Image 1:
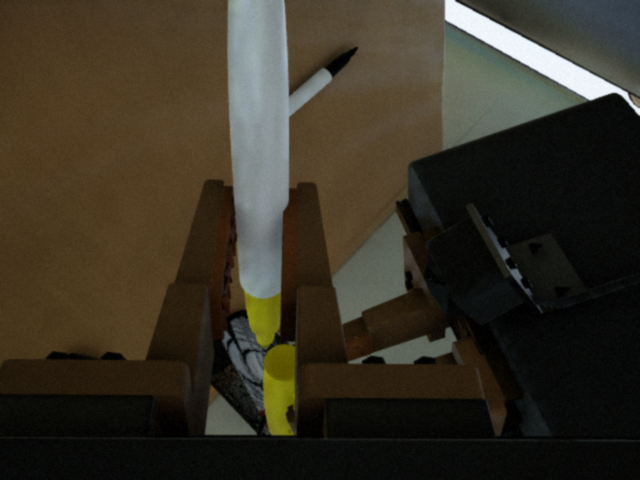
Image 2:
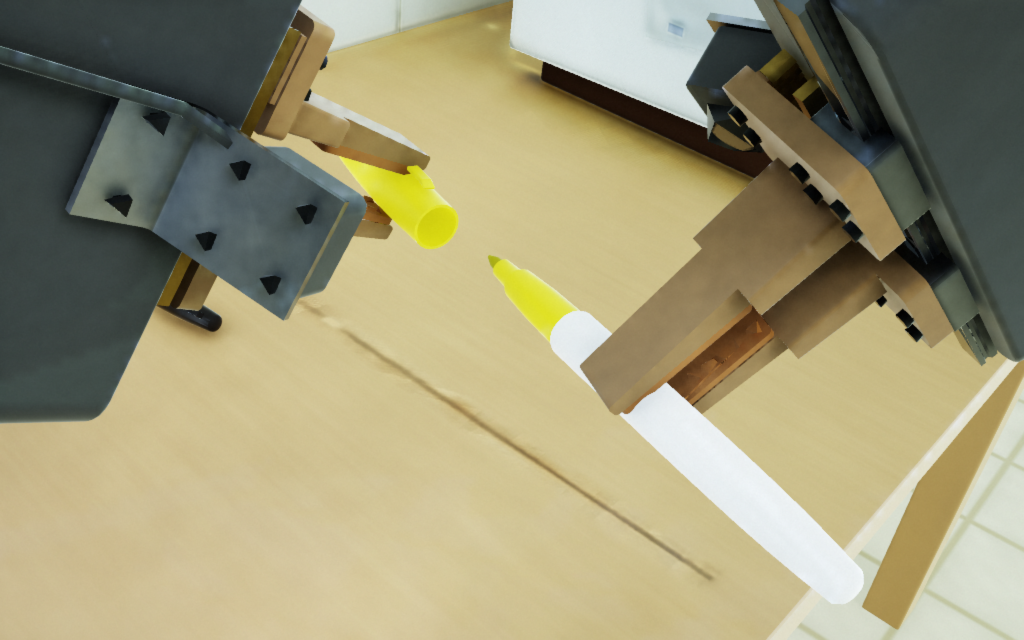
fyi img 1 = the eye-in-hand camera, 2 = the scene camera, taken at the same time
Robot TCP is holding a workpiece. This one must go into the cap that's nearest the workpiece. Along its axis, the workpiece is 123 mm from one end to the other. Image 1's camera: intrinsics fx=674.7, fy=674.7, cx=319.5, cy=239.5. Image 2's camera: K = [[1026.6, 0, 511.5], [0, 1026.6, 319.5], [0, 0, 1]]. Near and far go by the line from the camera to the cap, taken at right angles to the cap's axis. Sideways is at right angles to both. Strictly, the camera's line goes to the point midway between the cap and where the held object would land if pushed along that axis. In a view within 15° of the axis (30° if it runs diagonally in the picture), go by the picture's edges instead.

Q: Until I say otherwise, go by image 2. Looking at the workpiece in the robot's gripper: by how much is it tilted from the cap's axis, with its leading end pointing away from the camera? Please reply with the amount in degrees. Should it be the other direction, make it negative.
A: 0
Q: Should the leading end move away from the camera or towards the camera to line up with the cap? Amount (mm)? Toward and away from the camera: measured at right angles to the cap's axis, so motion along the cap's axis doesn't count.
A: Towards, 6 mm
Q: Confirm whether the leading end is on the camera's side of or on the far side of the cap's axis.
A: Far side
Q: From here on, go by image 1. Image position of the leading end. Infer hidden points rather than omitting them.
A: x=265, y=347
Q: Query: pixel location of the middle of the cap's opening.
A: x=284, y=362
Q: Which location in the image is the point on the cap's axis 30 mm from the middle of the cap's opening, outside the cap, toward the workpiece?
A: x=286, y=313
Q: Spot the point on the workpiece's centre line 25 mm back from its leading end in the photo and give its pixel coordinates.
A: x=264, y=302
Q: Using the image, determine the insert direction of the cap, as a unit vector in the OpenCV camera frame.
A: [-0.06, 0.61, 0.79]
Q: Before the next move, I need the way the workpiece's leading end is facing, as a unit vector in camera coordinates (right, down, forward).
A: [-0.05, 0.61, 0.79]
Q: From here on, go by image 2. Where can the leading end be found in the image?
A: x=489, y=256
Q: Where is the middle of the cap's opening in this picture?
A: x=436, y=227
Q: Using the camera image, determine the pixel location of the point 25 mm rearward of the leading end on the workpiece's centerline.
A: x=543, y=306
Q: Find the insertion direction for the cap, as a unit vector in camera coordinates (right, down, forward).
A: [-0.53, -0.52, 0.67]
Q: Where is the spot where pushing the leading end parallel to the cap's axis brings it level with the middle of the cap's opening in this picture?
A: x=458, y=227
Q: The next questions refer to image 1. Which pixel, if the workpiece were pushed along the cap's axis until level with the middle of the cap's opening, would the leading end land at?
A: x=265, y=372
